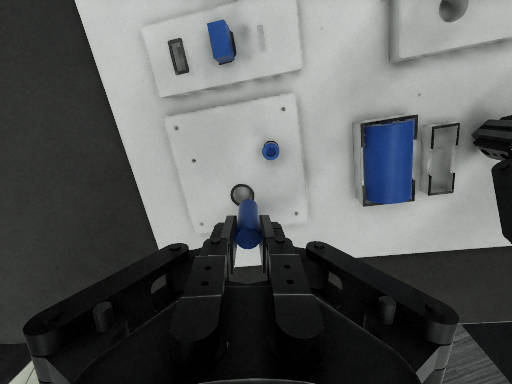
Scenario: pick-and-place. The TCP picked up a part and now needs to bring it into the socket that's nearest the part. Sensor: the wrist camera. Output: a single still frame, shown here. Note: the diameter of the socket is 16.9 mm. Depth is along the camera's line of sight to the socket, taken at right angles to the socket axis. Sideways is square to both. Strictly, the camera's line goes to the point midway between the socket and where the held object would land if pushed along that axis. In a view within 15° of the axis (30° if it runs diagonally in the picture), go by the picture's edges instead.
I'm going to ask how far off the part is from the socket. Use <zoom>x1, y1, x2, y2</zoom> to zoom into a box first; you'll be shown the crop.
<zoom>200, 170, 300, 270</zoom>
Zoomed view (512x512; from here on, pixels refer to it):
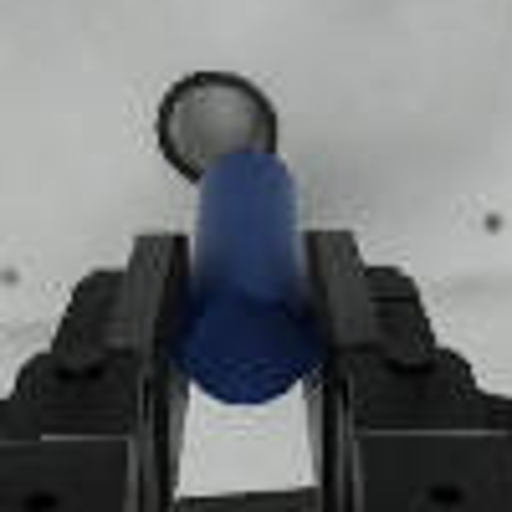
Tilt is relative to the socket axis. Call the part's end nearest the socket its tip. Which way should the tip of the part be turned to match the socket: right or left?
Right
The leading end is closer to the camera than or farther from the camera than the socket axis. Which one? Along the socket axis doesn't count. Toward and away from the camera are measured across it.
Farther
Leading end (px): [247, 193]
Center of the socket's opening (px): [217, 131]
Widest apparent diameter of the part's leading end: 98 px
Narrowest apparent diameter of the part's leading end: 90 px
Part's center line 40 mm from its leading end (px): [245, 312]
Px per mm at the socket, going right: 5.7
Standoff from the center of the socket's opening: 15 mm
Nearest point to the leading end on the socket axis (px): [202, 162]
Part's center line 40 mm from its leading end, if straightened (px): [205, 308]
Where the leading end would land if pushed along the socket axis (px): [259, 159]
